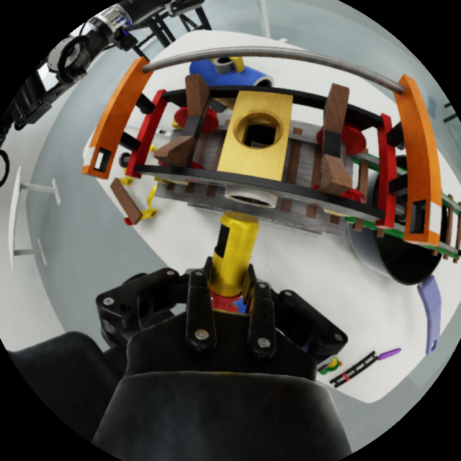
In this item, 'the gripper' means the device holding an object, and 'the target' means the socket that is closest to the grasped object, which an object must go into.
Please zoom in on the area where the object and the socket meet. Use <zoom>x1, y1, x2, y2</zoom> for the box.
<zoom>120, 170, 310, 360</zoom>
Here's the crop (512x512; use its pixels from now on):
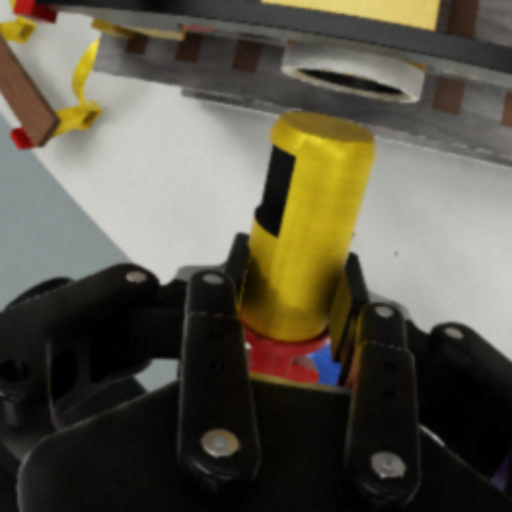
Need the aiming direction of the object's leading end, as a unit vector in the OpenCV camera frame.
[0.21, -0.92, -0.32]
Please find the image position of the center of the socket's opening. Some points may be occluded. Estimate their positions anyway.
[350, 84]
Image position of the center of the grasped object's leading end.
[327, 125]
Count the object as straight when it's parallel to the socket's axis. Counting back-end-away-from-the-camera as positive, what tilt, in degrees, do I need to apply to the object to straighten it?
-15 degrees
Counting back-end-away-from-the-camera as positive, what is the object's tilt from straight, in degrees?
15 degrees
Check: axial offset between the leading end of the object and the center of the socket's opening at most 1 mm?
no
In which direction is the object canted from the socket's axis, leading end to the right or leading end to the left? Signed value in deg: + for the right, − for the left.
1
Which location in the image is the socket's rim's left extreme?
[290, 71]
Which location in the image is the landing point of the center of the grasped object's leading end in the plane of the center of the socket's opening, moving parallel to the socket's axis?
[337, 81]
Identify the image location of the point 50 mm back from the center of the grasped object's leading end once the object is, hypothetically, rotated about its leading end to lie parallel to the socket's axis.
[291, 287]
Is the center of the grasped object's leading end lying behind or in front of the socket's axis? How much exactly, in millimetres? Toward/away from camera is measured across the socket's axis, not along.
Hard to tell from this view: probably between 6.0 mm in front and 14.0 mm behind. I'd look again from closer, or from another side.
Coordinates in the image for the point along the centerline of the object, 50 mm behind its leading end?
[292, 270]
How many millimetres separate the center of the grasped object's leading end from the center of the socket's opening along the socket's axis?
13.3 mm
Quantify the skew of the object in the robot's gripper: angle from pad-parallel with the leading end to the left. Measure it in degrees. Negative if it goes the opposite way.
0
